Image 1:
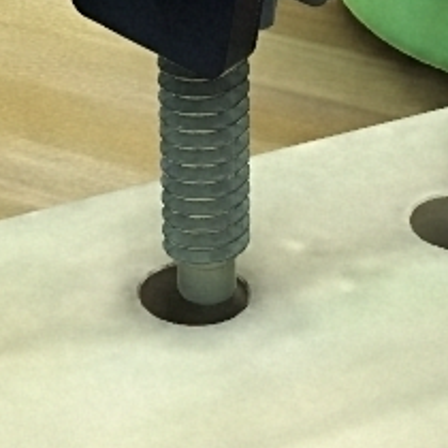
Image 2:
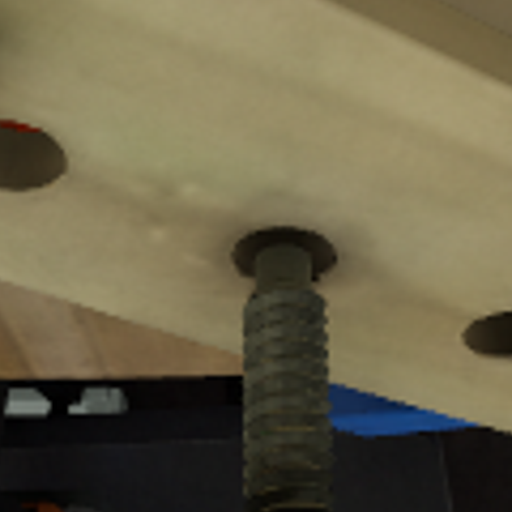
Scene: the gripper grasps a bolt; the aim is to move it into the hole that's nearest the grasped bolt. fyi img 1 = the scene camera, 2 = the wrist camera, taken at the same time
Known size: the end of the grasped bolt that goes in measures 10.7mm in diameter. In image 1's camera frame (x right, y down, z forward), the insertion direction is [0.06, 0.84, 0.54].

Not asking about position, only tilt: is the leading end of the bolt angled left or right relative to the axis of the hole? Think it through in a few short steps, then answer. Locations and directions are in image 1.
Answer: Leading end at x=207, y=290
20 mm back along its center line: x=204, y=158
If it were straight, that would be at x=211, y=157
The difference has a component of 6.2 px left
At about 8.19 px/mm, that's 6.2 / 8.19 = 0.8 mm
Its tail end leans asin(0.8 / 20) = 2° that way, so its leading end points right
Final answer: right
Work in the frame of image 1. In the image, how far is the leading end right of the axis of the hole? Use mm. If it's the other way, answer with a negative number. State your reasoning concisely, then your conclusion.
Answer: Leading end at x=207, y=290, hole at x=193, y=292
Gap along the axis ≈ 1.1 mm
Pushed straight in, it lands at x=206, y=297
Its miss has a component of 13.3 px right
Scale that way ≈ 7.82 px/mm
Offset = 13.3 / 7.82 = 1.7 mm
Final answer: 1.7
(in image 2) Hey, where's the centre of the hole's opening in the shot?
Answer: x=283, y=258
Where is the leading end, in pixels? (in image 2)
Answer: x=282, y=257
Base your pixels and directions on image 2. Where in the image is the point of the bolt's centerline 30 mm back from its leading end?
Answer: x=288, y=466
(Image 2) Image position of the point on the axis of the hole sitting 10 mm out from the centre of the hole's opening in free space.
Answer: x=283, y=321
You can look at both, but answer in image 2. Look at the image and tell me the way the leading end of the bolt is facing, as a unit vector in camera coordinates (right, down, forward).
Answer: [-0.01, -0.79, 0.61]
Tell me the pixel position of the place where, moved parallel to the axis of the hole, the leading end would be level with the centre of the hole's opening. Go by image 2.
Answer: x=282, y=250
